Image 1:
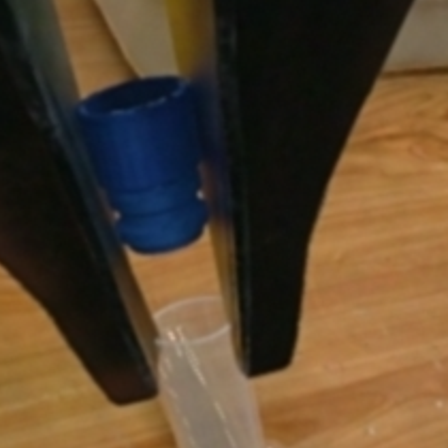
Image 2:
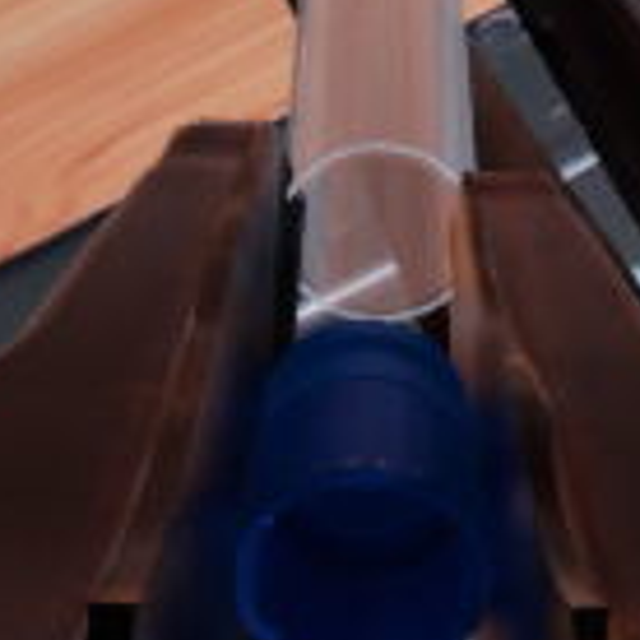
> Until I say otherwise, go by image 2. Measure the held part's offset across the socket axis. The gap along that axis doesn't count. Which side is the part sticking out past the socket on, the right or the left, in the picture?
left
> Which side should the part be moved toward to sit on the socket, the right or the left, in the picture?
right
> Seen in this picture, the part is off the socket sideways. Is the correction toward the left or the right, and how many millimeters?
Toward the right, 0.6 mm
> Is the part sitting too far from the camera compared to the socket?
Yes
